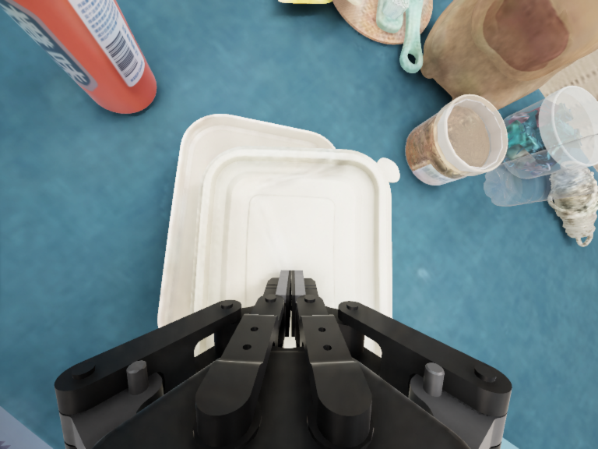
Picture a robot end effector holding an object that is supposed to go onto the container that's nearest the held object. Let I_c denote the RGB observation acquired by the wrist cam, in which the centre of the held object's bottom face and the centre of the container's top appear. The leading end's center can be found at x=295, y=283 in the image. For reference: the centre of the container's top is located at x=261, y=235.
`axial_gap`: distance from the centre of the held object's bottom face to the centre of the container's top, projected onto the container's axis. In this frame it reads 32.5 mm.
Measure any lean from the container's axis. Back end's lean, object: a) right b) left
b

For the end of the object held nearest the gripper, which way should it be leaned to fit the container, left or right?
right

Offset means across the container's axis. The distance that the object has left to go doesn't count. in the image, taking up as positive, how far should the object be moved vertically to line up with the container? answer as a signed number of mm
+33.3 mm

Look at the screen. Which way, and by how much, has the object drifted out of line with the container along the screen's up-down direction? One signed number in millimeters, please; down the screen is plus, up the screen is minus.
+33.3 mm

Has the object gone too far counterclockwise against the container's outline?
Yes

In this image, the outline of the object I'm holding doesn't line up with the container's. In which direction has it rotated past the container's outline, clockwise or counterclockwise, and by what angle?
Counterclockwise, 2°.

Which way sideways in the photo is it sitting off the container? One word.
right

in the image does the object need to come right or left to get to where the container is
left
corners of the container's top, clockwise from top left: x=185, y=105, x=345, y=138, x=332, y=359, x=149, y=364
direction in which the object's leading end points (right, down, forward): [-0.02, 0.10, 1.00]
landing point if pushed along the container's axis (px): x=285, y=278
